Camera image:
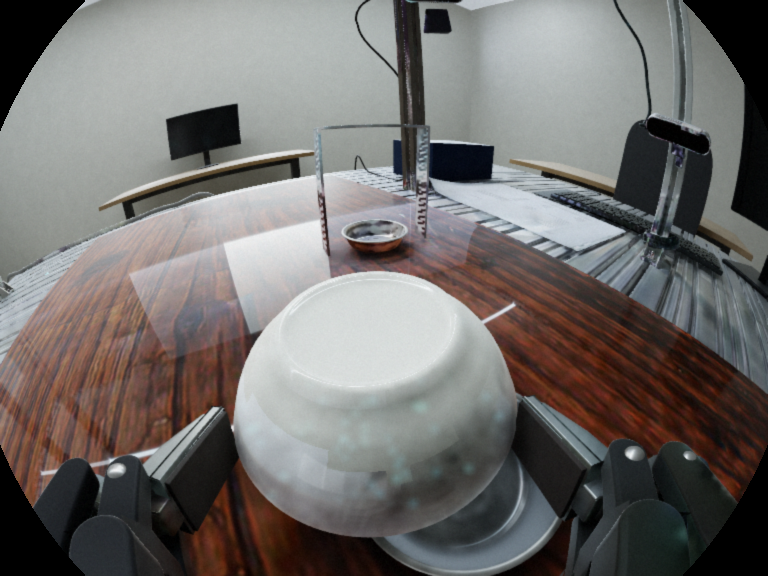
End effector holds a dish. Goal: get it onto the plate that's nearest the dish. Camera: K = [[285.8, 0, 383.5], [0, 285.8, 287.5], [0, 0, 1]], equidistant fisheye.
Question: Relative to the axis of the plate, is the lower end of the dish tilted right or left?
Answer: right
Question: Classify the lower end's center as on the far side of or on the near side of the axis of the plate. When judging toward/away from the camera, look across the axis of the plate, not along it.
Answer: far side
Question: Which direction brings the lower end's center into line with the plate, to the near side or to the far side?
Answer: near side
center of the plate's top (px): [469, 464]
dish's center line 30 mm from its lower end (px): [367, 322]
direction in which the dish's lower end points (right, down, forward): [0.04, 0.85, 0.52]
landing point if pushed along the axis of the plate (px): [374, 405]
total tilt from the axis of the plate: 2 degrees
